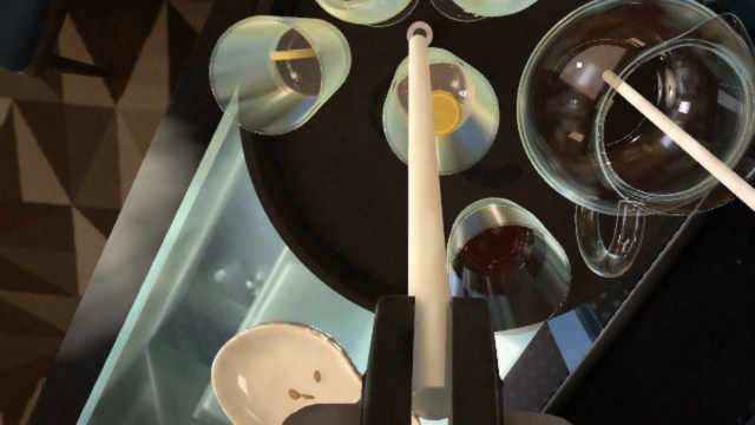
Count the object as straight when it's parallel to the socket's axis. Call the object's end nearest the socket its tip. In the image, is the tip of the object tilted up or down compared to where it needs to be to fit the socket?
up

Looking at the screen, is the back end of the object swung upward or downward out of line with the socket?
downward
